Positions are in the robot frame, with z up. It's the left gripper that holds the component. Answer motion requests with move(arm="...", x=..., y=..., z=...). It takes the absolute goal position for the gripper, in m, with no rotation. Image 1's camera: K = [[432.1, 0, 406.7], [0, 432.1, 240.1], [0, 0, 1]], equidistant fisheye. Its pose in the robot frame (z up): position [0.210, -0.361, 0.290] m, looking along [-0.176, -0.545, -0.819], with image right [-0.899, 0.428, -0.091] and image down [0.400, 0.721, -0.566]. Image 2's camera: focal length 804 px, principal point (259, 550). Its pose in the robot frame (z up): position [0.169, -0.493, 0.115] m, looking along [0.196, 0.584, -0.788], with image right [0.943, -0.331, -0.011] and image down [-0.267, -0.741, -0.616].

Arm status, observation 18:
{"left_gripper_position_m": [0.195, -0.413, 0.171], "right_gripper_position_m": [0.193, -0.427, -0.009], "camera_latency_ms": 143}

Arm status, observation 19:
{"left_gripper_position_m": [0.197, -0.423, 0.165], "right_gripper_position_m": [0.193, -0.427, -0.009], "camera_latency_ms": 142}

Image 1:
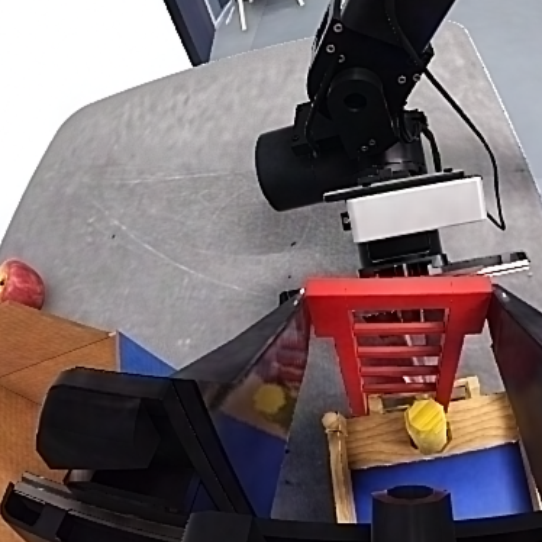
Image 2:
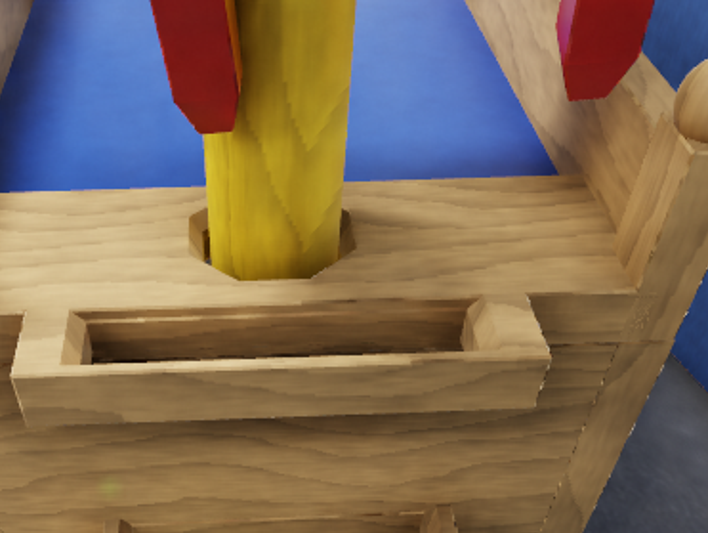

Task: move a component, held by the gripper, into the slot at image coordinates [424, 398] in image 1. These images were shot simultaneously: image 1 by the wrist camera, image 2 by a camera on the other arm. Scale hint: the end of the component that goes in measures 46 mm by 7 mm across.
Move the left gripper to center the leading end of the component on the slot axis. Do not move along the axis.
move(arm="left", x=0.182, y=-0.429, z=0.165)
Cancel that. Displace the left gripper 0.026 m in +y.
move(arm="left", x=0.197, y=-0.397, z=0.165)
